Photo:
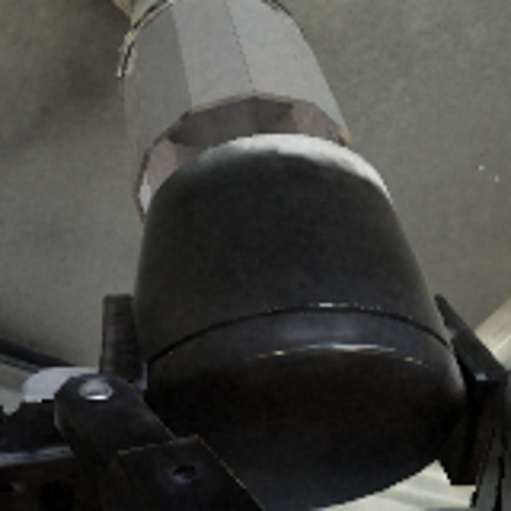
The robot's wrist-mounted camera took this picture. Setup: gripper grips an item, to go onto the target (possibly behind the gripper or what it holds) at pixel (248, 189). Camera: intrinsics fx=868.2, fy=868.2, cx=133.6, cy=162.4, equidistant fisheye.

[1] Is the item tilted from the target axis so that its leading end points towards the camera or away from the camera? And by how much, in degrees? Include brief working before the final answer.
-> Leading end at (267, 223)
50 mm back along its center line: (292, 442)
If it were straight, that would be at (318, 418)
The difference has a component of 18.9 px away from the camera
At about 3.38 px/mm, that's 18.9 / 3.38 = 5.6 mm
Its rear end leans asin(5.6 / 50) = 6° that way, so its leading end points towards the camera
=> 6 deg towards

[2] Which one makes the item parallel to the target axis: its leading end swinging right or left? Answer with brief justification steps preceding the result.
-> Leading end at (267, 223)
50 mm back along its center line: (292, 442)
If it were straight, that would be at (318, 418)
The difference has a component of 31.6 px left
At about 6.05 px/mm, that's 31.6 / 6.05 = 5.2 mm
Its rear end leans asin(5.2 / 50) = 6° that way, so its leading end points right
=> left

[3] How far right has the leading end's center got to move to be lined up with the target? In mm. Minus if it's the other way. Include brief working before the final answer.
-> Leading end at (267, 223), target at (248, 189)
Gap along the axis ≈ 12.2 mm
Pushed straight on, it lands at (257, 186)
Its miss has a component of 9.4 px right
Scale that way ≈ 4.65 px/mm
Offset = 9.4 / 4.65 = 2.0 mm
=> -2.0

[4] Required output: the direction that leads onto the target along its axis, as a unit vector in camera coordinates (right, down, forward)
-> [-0.06, -0.58, 0.81]

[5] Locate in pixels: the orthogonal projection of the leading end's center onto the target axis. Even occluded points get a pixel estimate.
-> (258, 226)
